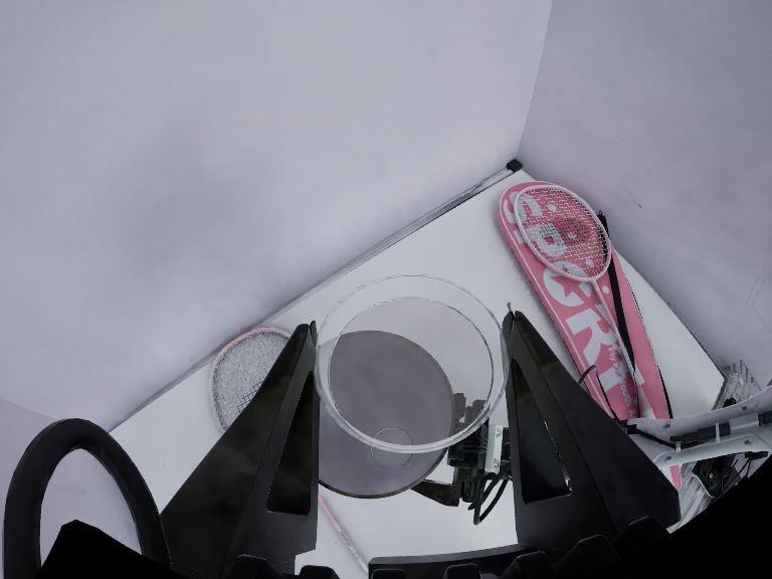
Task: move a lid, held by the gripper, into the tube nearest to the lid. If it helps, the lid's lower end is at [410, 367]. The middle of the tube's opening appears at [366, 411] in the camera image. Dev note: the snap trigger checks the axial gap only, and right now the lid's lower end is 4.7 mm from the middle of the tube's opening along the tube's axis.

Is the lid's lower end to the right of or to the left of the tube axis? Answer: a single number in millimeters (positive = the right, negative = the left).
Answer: 16.1
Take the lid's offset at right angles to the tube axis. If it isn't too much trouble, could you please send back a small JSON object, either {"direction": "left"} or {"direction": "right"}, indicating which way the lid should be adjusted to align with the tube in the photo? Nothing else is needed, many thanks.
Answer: {"direction": "left"}
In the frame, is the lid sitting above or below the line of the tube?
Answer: Above
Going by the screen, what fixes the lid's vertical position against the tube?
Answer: Bring it lower
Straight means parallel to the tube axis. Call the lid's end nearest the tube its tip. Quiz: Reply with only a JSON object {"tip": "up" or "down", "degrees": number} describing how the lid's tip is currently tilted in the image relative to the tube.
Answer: {"tip": "down", "degrees": 6}
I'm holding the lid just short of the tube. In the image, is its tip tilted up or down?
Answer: Down
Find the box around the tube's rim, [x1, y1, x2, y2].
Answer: [286, 333, 452, 494]
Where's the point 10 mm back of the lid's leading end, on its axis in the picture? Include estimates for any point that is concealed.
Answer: [410, 356]
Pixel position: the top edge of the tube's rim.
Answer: [368, 332]
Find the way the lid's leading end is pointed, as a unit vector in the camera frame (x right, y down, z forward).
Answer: [0.06, 0.58, 0.81]
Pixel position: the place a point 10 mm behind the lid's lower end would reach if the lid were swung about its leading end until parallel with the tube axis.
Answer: [411, 359]
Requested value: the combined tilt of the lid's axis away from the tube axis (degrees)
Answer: 6
